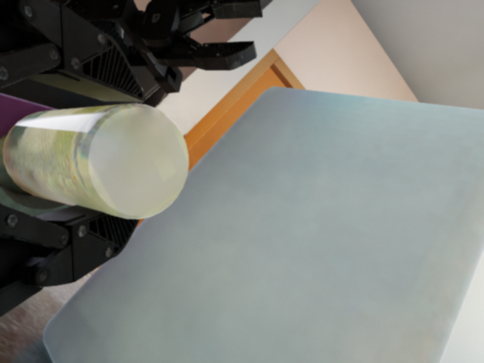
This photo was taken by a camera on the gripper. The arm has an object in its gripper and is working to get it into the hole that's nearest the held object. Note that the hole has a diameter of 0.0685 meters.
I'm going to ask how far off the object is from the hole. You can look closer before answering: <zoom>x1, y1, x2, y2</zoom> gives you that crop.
<zoom>0, 10, 300, 310</zoom>
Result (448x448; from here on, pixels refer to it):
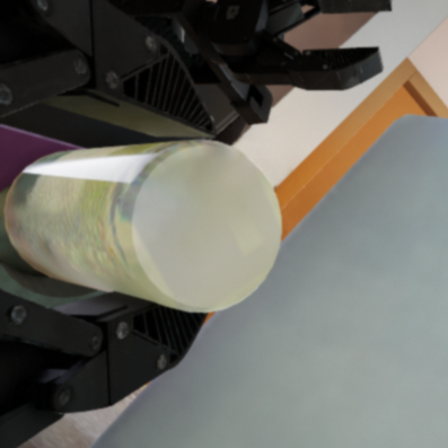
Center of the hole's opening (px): [73, 240]
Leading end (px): [87, 217]
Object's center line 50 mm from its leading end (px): [123, 220]
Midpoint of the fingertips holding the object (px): [196, 222]
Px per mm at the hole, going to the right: 2.0
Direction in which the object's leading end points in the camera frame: [-0.73, -0.08, 0.67]
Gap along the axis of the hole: 29.3 mm
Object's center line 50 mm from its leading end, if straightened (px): [123, 242]
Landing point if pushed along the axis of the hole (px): [70, 206]

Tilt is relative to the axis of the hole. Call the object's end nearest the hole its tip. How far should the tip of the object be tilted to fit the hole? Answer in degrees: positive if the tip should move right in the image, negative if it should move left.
+3°

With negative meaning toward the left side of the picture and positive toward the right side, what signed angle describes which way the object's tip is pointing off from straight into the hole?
-3°

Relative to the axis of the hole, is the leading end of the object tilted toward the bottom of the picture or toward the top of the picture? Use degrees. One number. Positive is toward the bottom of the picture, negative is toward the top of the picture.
11

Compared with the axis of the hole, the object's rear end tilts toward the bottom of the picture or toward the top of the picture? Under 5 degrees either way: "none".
Up

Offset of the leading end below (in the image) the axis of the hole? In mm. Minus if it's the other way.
-19.6

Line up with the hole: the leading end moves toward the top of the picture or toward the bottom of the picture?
Down
